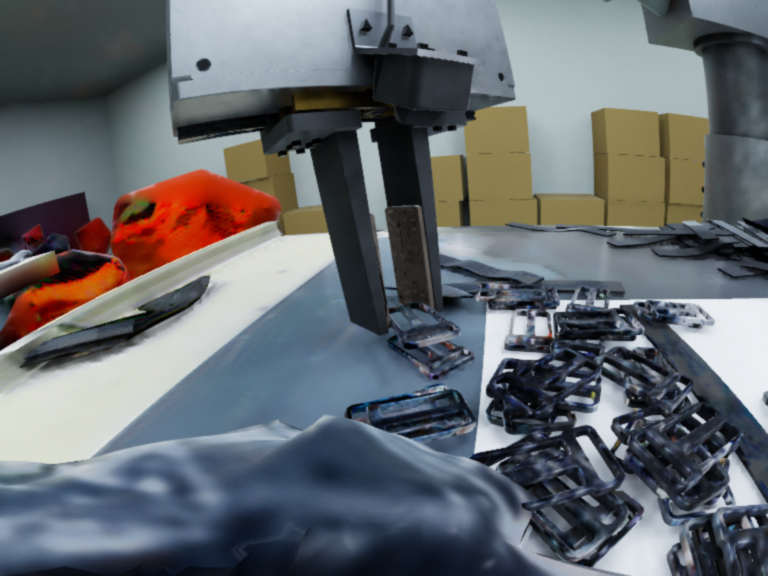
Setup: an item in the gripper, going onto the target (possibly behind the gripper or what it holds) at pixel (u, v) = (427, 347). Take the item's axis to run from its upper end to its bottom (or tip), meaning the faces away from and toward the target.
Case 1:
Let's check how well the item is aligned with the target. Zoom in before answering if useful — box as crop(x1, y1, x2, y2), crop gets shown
crop(310, 250, 490, 430)
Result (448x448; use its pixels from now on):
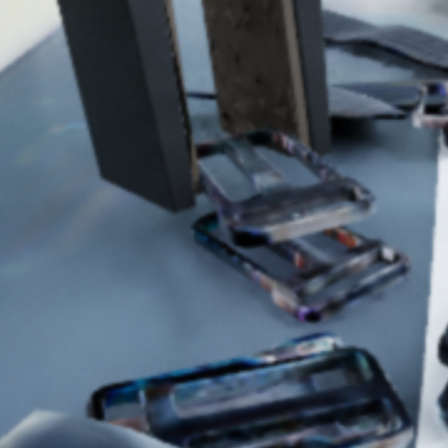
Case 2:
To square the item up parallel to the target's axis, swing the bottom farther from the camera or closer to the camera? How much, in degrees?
Farther, 1°
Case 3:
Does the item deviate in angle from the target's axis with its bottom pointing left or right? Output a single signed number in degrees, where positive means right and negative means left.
+1
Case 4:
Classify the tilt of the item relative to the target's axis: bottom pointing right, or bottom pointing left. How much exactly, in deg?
Right, 1°
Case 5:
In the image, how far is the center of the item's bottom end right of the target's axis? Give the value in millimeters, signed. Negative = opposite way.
-3.4
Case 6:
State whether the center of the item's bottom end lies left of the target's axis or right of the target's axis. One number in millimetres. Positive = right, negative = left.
-3.4
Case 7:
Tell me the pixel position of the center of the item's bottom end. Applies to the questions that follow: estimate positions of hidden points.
(267, 185)
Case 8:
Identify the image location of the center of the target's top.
(292, 241)
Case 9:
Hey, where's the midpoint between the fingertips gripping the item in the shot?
(213, 160)
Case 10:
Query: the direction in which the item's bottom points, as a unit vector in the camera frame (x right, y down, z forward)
[0.12, 0.94, 0.32]
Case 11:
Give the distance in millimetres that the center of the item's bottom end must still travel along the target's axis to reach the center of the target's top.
10.4 mm
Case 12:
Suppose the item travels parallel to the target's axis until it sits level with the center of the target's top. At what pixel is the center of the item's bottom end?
(271, 243)
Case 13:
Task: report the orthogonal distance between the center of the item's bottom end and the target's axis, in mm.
3.4 mm
